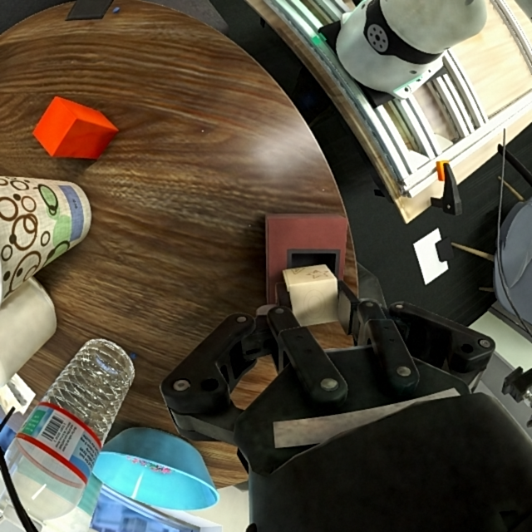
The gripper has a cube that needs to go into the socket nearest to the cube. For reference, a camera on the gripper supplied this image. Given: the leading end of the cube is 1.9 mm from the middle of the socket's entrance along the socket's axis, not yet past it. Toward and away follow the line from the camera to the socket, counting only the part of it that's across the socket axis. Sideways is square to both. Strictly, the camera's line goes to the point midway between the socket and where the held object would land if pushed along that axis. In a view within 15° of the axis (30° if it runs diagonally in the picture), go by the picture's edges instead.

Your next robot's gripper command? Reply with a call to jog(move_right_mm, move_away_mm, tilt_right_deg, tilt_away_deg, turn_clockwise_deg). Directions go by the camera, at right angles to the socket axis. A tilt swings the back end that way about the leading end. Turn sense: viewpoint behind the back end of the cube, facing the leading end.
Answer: jog(8.2, -4.2, 2, 1, 8)

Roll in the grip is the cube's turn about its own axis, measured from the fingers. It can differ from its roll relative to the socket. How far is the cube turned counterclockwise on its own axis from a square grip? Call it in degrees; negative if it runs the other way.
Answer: 7

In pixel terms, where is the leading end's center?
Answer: (306, 285)

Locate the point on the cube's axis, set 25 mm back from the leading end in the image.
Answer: (313, 302)

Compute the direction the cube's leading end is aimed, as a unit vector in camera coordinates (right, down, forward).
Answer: [-0.03, -0.33, 0.94]

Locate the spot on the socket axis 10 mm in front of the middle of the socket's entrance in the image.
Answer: (316, 279)

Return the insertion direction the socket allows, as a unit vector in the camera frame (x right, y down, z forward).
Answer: [-0.06, -0.32, 0.94]

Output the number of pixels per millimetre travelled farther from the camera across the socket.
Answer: 1.3

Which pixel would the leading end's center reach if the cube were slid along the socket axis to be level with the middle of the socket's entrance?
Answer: (305, 284)

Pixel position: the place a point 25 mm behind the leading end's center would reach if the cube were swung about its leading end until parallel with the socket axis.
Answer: (314, 301)

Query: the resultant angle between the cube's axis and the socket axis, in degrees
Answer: 2°
